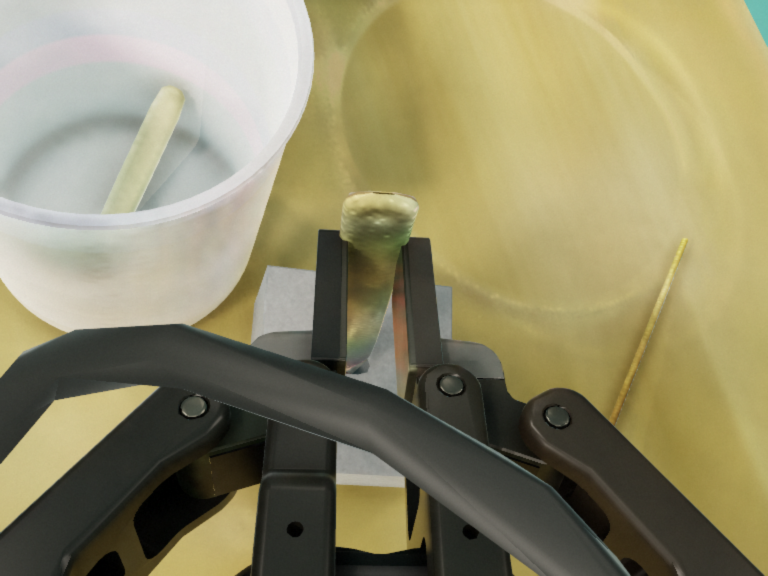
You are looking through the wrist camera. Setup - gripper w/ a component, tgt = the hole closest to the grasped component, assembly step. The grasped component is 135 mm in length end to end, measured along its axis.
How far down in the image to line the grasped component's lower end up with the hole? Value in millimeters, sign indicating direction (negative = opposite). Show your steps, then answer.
Leading end at [346, 370], hole at [345, 364]
Gap along the axis ≈ 4.5 mm
Pushed straight in, it lands at [343, 373]
Its miss has a component of 9.1 px down in the image
Scale that way ≈ 2.66 px/mm
Offset = 9.1 / 2.66 = 3.4 mm
Final answer: -3.4

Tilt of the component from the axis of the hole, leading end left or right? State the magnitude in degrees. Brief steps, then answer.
Leading end at [346, 370]
50 mm back along its center line: [355, 327]
If it were straight, that would be at [381, 335]
The difference has a component of 25.0 px left
At about 3.24 px/mm, that's 25.0 / 3.24 = 7.7 mm
Its top leans asin(7.7 / 50) = 9° that way, so its leading end points right
Final answer: right, 9°

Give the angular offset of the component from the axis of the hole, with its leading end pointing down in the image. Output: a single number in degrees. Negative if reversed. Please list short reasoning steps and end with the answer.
Leading end at [346, 370]
50 mm back along its center line: [355, 327]
If it were straight, that would be at [381, 335]
The difference has a component of 6.9 px up in the image
At about 3.22 px/mm, that's 6.9 / 3.22 = 2.1 mm
Its top leans asin(2.1 / 50) = 2° that way, so its leading end points down in the image
Final answer: 2

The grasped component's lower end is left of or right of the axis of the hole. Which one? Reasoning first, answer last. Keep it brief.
Leading end at [346, 370], hole at [345, 364]
Gap along the axis ≈ 4.5 mm
Pushed straight in, it lands at [343, 373]
Its miss has a component of 2.3 px left
Scale that way ≈ 2.66 px/mm
Offset = 2.3 / 2.66 = 0.9 mm
Final answer: left
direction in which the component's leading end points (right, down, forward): [-0.11, 0.36, 0.93]
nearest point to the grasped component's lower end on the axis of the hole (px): [348, 361]
